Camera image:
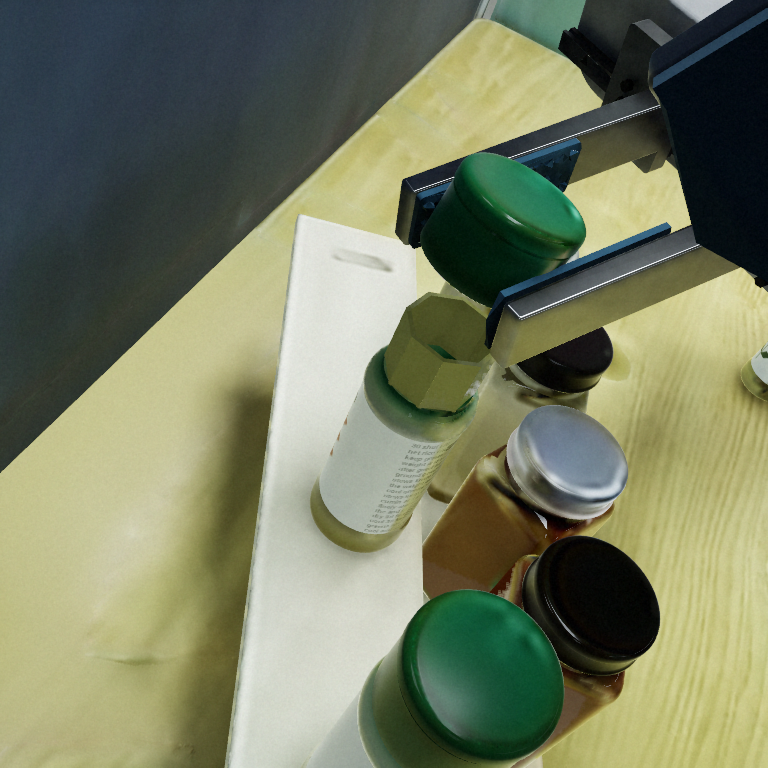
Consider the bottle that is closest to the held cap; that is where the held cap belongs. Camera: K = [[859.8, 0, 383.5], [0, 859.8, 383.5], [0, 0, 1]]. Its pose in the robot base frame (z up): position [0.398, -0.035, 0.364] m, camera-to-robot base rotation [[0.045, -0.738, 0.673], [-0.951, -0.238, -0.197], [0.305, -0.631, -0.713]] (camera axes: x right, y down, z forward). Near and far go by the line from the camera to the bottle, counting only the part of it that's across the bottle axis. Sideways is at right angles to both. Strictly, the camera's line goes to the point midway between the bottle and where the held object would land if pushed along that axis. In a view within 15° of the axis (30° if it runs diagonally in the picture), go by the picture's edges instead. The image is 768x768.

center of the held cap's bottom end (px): [478, 266]
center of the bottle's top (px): [454, 328]
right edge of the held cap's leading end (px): [534, 303]
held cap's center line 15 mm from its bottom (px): [509, 221]
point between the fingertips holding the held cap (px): [453, 271]
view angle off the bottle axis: 50.0°
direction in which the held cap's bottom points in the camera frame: [-0.45, 0.67, 0.60]
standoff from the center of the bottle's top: 24.4 mm
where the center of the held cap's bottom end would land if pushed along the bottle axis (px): [444, 331]

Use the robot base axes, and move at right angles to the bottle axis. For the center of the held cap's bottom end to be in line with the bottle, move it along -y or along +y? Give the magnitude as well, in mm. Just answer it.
3.0 mm -y

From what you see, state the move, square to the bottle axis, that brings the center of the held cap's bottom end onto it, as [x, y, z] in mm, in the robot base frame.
[2.4, -3.0, 0.0]

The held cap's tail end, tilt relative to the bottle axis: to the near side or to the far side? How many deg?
8.9° to the far side

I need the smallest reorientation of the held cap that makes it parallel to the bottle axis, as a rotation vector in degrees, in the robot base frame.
[-9, -6, 0]

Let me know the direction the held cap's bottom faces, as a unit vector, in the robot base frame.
[-0.11, 0.15, -0.98]

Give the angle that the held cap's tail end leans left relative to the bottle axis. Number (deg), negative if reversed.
-6.0

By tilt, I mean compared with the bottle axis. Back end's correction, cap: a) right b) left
b

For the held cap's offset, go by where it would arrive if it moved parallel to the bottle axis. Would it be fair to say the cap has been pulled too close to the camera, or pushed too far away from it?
pulled

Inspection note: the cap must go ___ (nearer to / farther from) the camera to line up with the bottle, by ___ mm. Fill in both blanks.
Farther from, 3.2 mm
